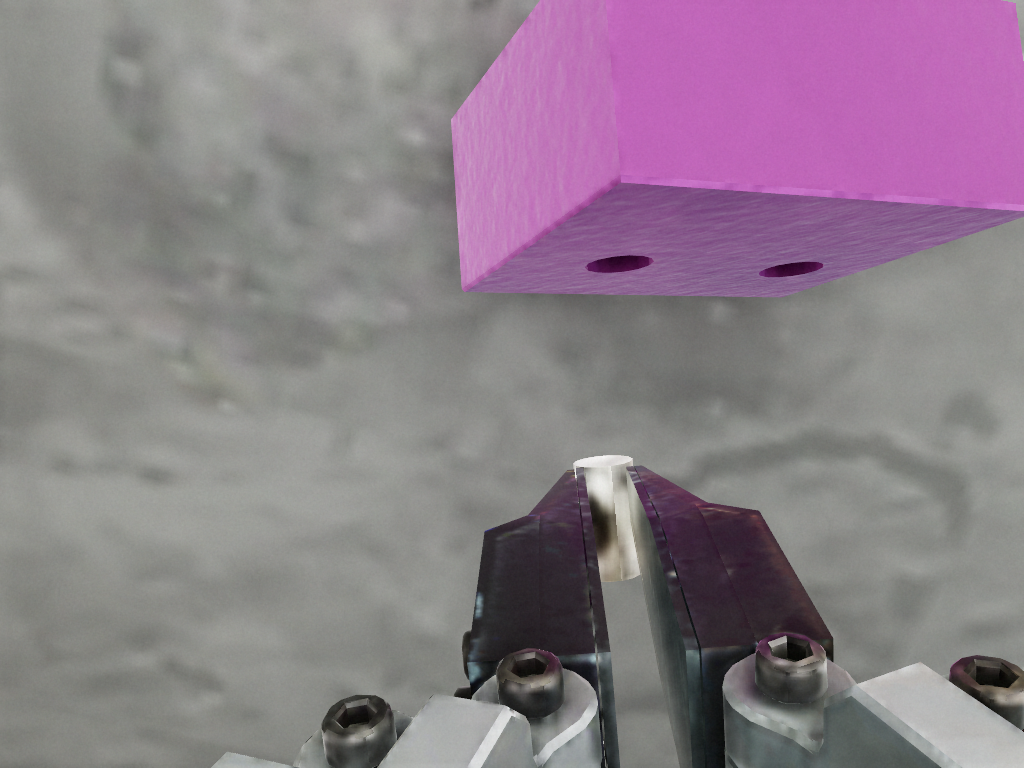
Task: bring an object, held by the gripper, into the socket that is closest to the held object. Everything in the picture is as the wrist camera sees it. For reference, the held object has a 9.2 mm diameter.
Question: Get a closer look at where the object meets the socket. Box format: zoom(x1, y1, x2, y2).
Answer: zoom(280, 220, 740, 680)
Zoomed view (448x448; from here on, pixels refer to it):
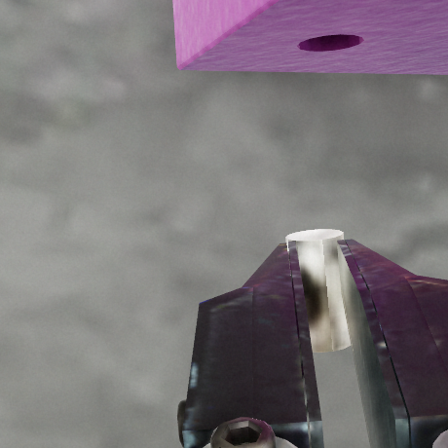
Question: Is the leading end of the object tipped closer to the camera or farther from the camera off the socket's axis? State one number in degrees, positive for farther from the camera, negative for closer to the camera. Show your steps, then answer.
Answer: If it were straight, the object would be seen about 89° from end-on
It's seen about 101° from end-on
Its back end leans 101 - 89 = 12° farther from the camera, so its leading end points closer to the camera
Final answer: -12
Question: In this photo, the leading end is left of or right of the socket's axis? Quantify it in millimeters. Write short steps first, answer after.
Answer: Leading end at (314, 234), socket at (330, 43)
Gap along the axis ≈ 29.1 mm
Pushed straight in, it lands at (300, 55)
Its miss has a component of 31.1 px left
Scale that way ≈ 6.37 px/mm
Offset = 31.1 / 6.37 = 4.9 mm
Final answer: Left, 4.9 mm
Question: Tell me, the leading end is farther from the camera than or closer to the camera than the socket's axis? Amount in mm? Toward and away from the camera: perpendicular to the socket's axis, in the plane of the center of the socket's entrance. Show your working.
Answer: Leading end at (314, 234), socket at (330, 43)
Gap along the axis ≈ 29.1 mm
Pushed straight in, it lands at (300, 55)
Its miss has a component of 9.2 px farther from the camera
Scale that way ≈ 1.44 px/mm
Offset = 9.2 / 1.44 = 6.4 mm
Final answer: Farther, 6.4 mm
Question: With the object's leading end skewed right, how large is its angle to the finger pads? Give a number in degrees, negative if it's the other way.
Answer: -1
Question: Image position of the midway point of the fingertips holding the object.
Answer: (316, 254)
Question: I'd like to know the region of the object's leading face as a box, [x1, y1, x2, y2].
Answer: [285, 229, 343, 240]
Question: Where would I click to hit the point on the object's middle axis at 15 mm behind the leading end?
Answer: (323, 327)
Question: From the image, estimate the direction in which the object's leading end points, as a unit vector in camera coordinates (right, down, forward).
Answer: [-0.10, -0.99, -0.09]
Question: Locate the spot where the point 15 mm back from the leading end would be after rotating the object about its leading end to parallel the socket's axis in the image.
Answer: (321, 330)
